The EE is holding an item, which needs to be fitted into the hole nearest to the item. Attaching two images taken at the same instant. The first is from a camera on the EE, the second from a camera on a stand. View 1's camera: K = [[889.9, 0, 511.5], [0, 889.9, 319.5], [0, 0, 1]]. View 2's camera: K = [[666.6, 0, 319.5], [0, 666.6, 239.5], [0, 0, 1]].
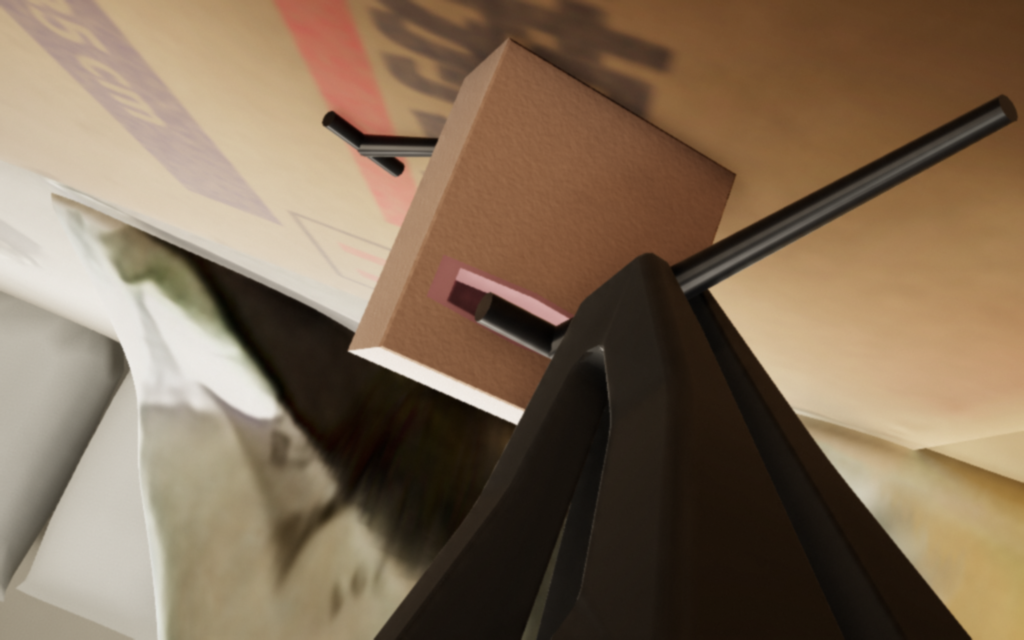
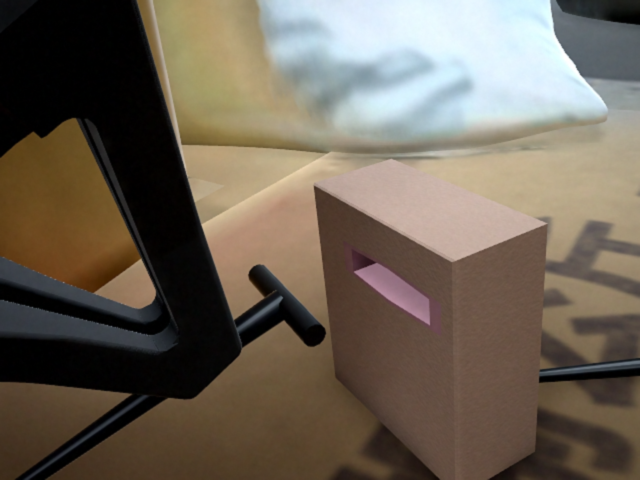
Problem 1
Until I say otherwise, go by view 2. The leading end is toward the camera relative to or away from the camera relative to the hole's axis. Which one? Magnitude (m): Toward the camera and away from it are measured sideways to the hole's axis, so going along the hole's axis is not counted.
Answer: Toward, 0.0079 m

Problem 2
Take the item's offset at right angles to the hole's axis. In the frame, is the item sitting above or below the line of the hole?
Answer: Above

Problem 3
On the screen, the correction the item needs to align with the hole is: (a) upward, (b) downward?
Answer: (b) downward

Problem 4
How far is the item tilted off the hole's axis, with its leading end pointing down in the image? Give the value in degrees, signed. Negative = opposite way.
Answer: -14

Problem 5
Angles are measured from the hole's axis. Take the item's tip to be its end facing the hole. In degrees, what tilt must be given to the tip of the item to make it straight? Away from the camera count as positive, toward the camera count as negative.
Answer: +14°

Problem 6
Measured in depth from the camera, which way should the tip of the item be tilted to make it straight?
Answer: Away from the camera
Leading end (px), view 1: (551, 350)
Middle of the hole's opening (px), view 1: (525, 319)
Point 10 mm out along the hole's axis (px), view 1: (548, 315)
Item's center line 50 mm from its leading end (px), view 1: (810, 213)
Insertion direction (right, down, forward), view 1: [-0.39, 0.06, 0.92]
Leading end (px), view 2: (293, 295)
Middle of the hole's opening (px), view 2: (387, 284)
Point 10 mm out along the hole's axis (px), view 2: (351, 299)
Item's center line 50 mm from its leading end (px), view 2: (77, 446)
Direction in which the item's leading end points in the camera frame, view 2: [0.81, -0.55, 0.20]
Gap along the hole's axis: 0.0254 m
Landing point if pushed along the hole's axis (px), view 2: (395, 256)
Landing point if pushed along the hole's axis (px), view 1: (491, 355)

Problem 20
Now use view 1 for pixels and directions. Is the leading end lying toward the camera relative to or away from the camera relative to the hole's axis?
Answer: Toward

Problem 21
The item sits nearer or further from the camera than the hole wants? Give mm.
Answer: Nearer, 7.5 mm.
